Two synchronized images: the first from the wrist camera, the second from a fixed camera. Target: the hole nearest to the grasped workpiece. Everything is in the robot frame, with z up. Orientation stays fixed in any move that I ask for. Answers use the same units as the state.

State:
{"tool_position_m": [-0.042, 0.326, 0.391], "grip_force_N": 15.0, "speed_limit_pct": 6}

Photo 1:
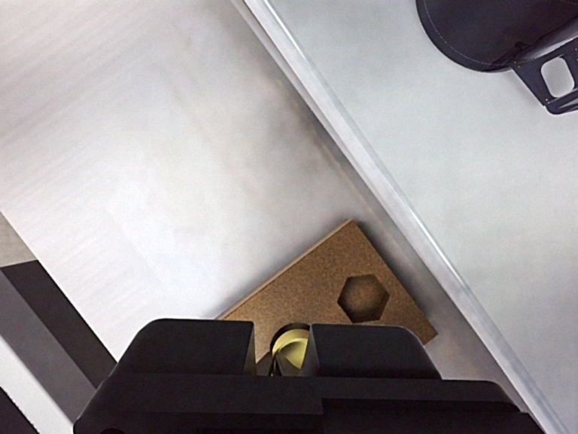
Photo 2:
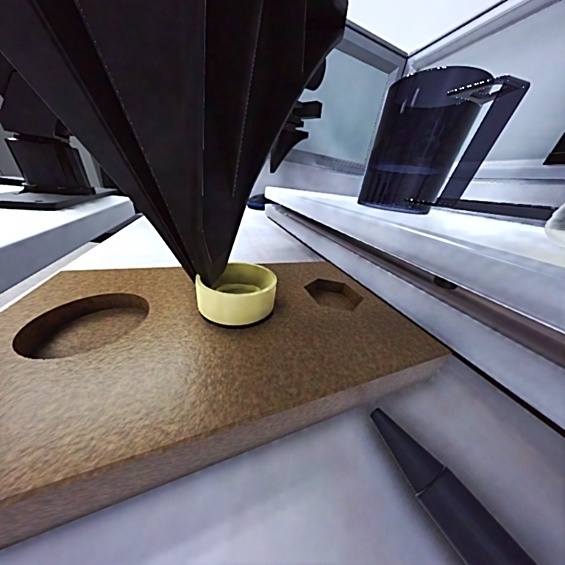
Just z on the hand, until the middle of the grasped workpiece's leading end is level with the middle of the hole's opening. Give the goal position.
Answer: [-0.042, 0.326, 0.390]

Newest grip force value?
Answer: 15.0 N
